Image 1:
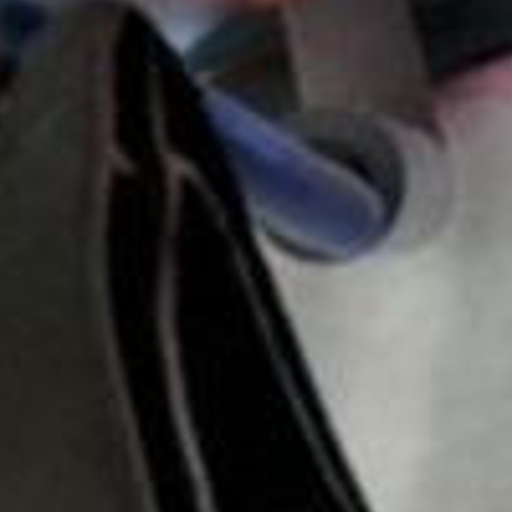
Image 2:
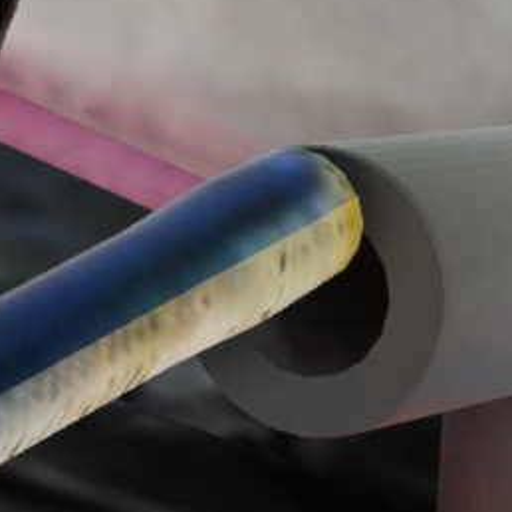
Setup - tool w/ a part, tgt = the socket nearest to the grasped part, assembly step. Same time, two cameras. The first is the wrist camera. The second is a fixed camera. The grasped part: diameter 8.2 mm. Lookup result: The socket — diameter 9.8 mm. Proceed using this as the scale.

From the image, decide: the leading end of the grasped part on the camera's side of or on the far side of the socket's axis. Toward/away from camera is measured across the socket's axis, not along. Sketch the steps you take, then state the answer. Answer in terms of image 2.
Leading end at (299, 215), socket at (311, 292)
Gap along the axis ≈ 1.7 mm
Pushed straight in, it lands at (312, 213)
Its miss has a component of 14.3 px towards the camera
Scale that way ≈ 15.64 px/mm
Offset = 14.3 / 15.64 = 0.9 mm
Answer: camera's side

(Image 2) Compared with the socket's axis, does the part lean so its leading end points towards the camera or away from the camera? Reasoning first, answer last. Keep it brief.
Leading end at (299, 215)
30 mm back along its center line: (37, 359)
If it were straight, that would be at (40, 248)
The difference has a component of 27.8 px away from the camera
At about 17.42 px/mm, that's 27.8 / 17.42 = 1.6 mm
Its back end leans asin(1.6 / 30) = 3° that way, so its leading end points towards the camera
Answer: towards

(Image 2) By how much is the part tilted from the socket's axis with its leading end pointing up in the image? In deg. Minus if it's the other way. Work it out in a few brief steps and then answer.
Leading end at (299, 215)
30 mm back along its center line: (37, 359)
If it were straight, that would be at (40, 248)
The difference has a component of 108.9 px down in the image
At about 19.72 px/mm, that's 108.9 / 19.72 = 5.5 mm
Its back end leans asin(5.5 / 30) = 11° that way, so its leading end points up in the image
Answer: 11

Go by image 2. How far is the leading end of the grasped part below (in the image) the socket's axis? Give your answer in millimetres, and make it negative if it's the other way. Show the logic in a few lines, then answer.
Leading end at (299, 215), socket at (311, 292)
Gap along the axis ≈ 1.7 mm
Pushed straight in, it lands at (312, 213)
Its miss has a component of 78.5 px up in the image
Scale that way ≈ 17.32 px/mm
Offset = 78.5 / 17.32 = 4.5 mm
Answer: -4.5

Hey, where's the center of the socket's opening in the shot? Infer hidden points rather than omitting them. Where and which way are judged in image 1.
(324, 184)

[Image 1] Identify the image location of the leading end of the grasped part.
(346, 219)

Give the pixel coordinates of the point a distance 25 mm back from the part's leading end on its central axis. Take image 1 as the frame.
(266, 173)

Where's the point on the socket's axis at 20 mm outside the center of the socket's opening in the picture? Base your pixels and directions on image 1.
(280, 179)

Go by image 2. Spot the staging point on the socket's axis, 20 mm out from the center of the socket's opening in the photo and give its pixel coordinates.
(148, 320)

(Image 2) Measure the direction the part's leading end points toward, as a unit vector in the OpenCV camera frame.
[0.30, -0.34, 0.89]

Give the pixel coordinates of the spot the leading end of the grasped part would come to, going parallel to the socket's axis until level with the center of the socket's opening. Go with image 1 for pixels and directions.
(349, 219)
